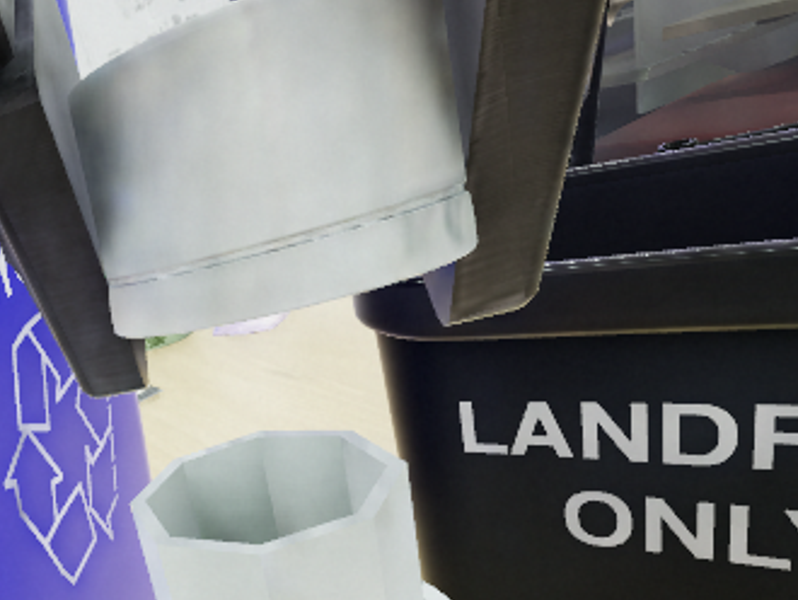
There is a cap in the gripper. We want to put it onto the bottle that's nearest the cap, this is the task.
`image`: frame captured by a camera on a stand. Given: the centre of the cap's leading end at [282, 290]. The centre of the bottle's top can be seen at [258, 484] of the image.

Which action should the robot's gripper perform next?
Tilt the cap's top 8° to the near side, pivoting on its lower end. Move the cap 5.0 mm left and 3.9 mm to the near side. Then slide it straight on.

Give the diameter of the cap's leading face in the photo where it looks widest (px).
372 px

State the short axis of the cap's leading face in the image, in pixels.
40 px

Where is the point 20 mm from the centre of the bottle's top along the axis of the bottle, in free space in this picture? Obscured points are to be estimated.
[216, 276]

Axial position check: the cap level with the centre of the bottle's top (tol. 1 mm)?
No

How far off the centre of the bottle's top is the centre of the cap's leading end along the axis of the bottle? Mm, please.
16.4 mm

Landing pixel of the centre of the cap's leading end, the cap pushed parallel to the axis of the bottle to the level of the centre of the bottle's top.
[311, 456]

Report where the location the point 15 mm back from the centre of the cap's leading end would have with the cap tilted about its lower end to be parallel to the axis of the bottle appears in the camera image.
[251, 111]

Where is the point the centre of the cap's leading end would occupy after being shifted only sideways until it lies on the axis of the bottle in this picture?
[224, 317]
